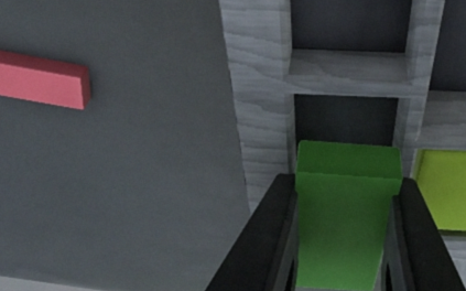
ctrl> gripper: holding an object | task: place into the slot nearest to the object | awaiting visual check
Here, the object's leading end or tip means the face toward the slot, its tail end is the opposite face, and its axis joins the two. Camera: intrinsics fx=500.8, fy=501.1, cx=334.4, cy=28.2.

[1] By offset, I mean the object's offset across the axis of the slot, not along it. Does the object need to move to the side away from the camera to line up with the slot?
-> No
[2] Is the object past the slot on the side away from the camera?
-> Yes
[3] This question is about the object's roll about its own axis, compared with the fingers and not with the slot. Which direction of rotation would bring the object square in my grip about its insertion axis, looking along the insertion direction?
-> Counterclockwise
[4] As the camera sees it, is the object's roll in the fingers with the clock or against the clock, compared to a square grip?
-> with the clock
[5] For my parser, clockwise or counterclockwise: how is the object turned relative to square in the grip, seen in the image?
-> clockwise
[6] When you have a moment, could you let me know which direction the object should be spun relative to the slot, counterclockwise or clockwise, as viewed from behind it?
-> Counterclockwise
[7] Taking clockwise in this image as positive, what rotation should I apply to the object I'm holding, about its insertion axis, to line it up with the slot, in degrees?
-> -3°
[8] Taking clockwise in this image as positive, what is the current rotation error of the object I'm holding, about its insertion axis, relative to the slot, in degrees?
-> +3°
